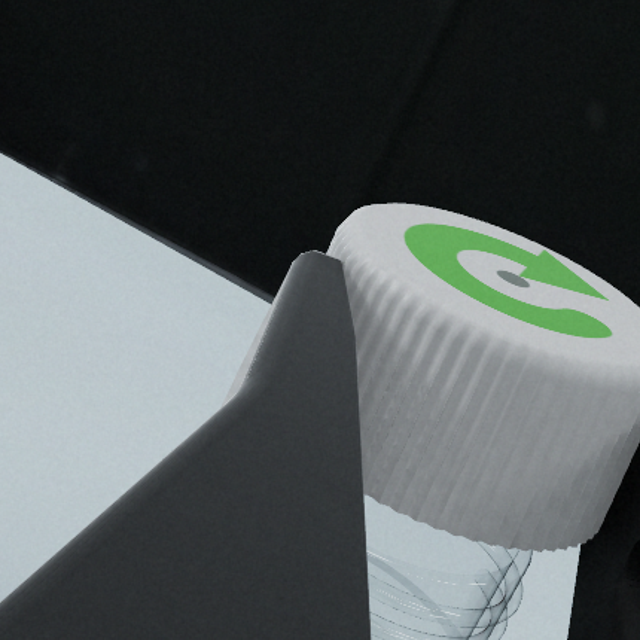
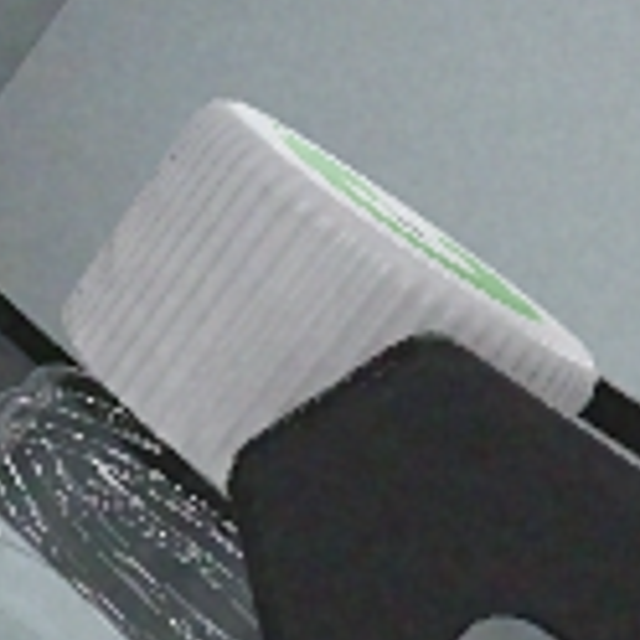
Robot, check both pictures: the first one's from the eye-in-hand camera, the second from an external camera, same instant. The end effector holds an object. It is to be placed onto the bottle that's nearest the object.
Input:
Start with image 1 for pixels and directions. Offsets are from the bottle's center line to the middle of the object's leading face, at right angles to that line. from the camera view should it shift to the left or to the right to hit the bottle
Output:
to the left

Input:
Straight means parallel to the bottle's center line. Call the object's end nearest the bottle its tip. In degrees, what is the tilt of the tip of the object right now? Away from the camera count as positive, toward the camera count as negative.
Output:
-3°

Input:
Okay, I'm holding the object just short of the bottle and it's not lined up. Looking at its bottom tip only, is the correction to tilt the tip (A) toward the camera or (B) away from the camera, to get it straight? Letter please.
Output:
B

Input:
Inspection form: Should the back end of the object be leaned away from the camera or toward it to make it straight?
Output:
The back end should be leaned 3° toward the camera.

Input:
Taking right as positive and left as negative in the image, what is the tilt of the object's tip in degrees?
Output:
4°

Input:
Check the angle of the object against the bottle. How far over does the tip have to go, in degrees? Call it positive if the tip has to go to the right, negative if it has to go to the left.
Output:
-4°
